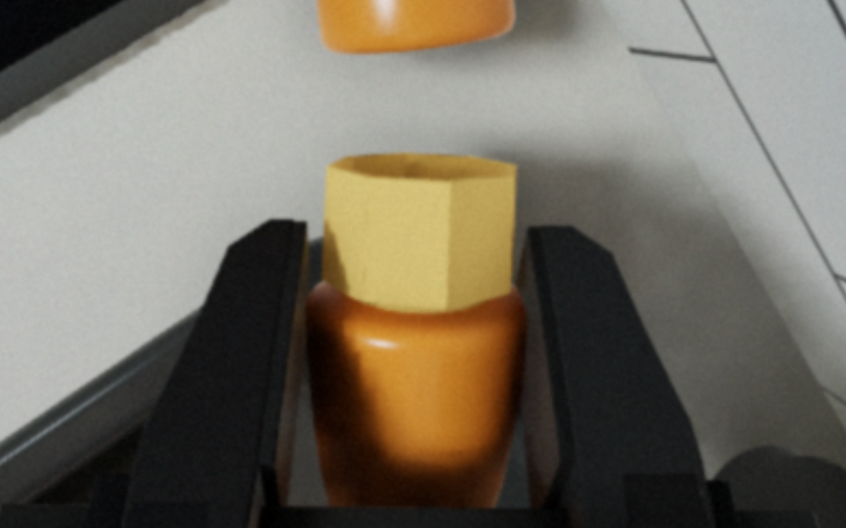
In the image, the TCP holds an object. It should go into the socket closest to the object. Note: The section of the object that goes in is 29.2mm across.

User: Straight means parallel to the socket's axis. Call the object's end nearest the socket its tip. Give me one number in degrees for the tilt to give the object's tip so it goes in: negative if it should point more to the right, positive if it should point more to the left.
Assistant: +9°

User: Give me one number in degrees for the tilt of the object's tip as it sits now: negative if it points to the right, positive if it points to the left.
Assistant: -9°

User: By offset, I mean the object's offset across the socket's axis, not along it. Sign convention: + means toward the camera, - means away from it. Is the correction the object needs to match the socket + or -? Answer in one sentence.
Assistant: The correction is -.

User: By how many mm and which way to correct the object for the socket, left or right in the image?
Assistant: 2 mm right

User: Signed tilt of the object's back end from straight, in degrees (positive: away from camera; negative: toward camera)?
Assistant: -5°
